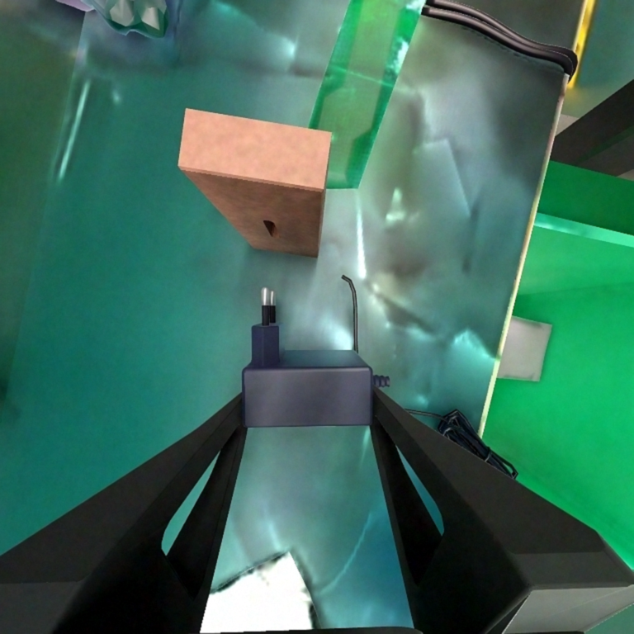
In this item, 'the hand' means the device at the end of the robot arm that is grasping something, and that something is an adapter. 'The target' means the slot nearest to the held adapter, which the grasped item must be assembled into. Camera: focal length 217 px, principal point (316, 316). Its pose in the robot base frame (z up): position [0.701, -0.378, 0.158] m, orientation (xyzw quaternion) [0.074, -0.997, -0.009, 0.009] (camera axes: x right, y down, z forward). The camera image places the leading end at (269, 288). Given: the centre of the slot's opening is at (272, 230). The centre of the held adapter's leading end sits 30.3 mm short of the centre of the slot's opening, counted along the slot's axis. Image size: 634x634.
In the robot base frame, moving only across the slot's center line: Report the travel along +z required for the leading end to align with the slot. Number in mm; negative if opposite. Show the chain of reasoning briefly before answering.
Move right ≈ -2.5 mm, along [-0.98, 0.00, -0.22]
Move farther from the camera ≈ -1.8 mm, along [0.22, 0.00, -0.98]
z: -2.5 × -0.22 + -1.8 × -0.98 = 2.3 mm
Final answer: 2.3

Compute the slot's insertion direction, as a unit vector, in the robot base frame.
[0.00, -1.00, 0.00]

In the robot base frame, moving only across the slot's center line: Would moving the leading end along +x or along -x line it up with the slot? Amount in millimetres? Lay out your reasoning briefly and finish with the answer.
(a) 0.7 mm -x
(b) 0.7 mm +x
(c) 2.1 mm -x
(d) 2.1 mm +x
Move right ≈ -2.5 mm, along [-0.98, 0.00, -0.22]
Move farther from the camera ≈ -1.8 mm, along [0.22, 0.00, -0.98]
x: -2.5 × -0.98 + -1.8 × 0.22 = 2.1 mm
Final answer: d

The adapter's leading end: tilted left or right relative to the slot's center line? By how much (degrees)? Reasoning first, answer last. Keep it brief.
Leading end at (269, 288)
50 mm back along its center line: (270, 380)
If it were straight, that would be at (255, 380)
The difference has a component of 14.2 px right
At about 1.88 px/mm, that's 14.2 / 1.88 = 7.6 mm
Its rear end leans asin(7.6 / 50) = 9° that way, so its leading end points left
Final answer: left, 9 degrees

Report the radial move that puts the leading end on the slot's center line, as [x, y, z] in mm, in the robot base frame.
[2.0, 0.0, 2.3]

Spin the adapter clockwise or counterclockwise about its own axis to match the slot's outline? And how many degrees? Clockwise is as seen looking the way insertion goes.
0 degrees

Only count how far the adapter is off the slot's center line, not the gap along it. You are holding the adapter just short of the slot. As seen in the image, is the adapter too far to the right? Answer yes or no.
Yes

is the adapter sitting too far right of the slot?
yes

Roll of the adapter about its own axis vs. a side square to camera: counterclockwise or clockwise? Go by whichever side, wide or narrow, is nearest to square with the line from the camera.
counterclockwise

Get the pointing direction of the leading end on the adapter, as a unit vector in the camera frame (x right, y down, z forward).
[0.00, -1.00, -0.04]

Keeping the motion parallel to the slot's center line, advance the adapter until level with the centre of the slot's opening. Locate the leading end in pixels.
(277, 232)
